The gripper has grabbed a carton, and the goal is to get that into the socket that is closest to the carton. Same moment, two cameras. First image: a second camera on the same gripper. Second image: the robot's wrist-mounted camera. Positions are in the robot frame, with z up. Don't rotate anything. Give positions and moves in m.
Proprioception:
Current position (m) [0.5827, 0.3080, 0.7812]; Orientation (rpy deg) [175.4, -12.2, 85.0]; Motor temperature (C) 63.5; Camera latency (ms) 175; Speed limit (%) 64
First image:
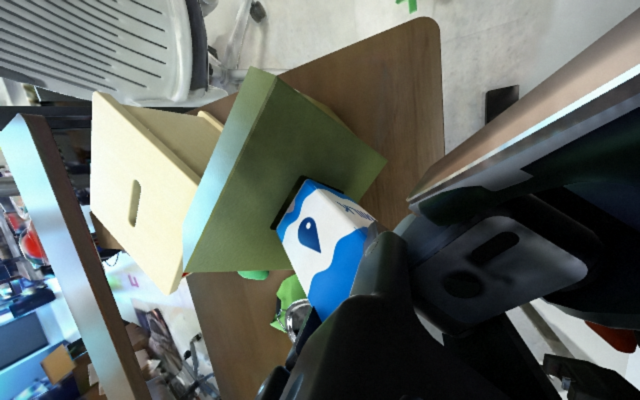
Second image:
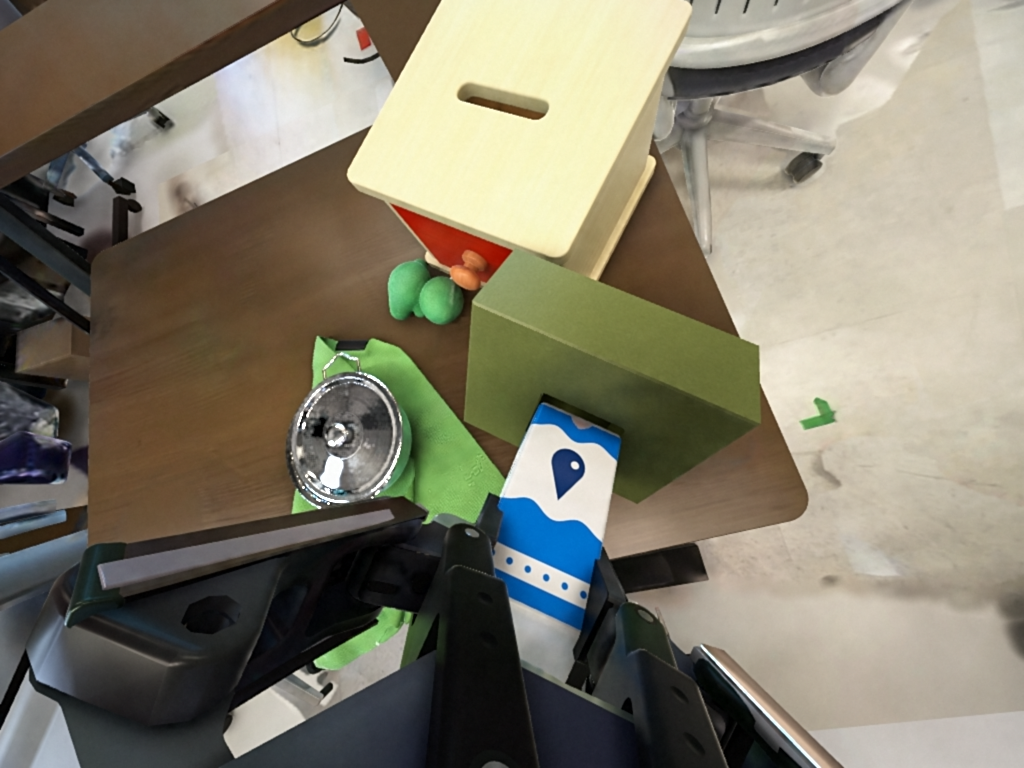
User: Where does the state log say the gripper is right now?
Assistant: [0.5827, 0.3080, 0.7812]
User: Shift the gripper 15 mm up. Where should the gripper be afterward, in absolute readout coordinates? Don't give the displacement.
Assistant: [0.5827, 0.3080, 0.7962]
